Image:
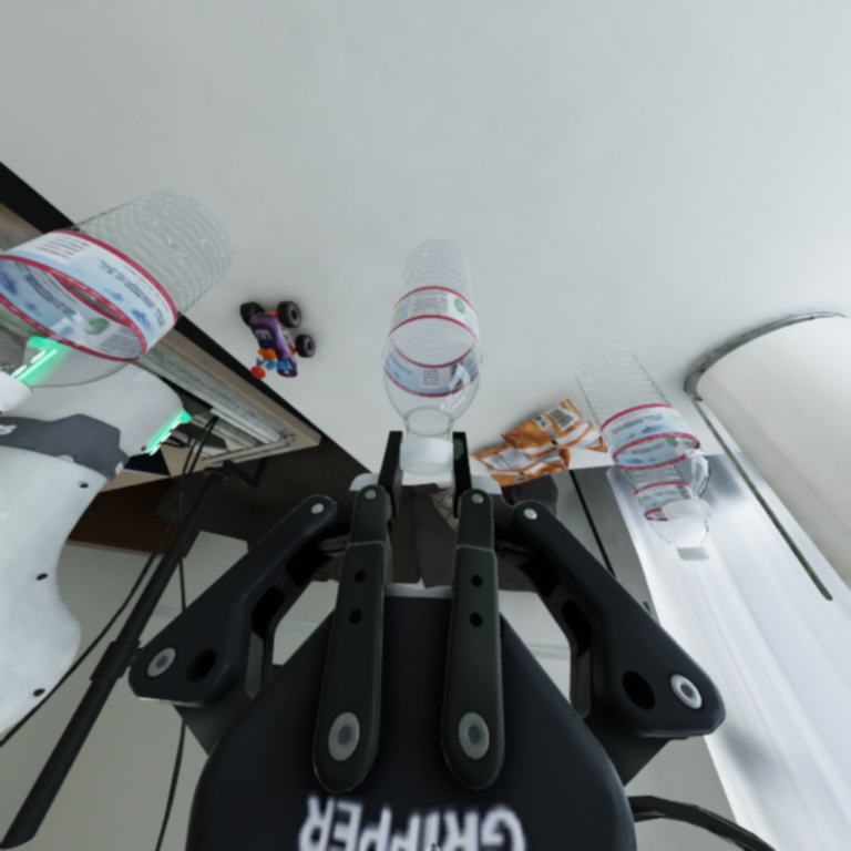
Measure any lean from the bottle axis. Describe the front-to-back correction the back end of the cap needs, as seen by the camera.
Leaning toward the camera
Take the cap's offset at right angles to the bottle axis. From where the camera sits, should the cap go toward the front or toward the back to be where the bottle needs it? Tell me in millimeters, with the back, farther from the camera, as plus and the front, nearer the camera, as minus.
-2 mm
